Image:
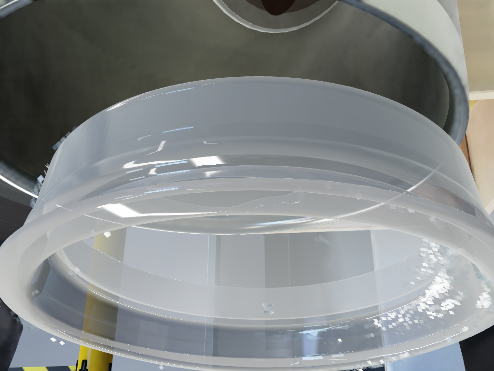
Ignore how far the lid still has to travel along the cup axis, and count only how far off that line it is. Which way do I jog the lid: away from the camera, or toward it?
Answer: toward
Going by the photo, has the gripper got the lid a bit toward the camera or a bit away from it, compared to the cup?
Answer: A bit away from the camera, 10.2 mm.
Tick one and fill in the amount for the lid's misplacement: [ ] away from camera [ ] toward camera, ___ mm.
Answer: Away from camera, 10.2 mm
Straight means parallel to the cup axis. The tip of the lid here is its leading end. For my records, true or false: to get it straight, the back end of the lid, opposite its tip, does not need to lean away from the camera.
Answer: False
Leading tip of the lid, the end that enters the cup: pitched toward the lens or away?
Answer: Away
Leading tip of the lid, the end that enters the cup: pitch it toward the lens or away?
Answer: Toward the lens
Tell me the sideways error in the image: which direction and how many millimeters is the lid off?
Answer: Right, 7.6 mm
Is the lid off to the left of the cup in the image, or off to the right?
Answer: It's off to the right.
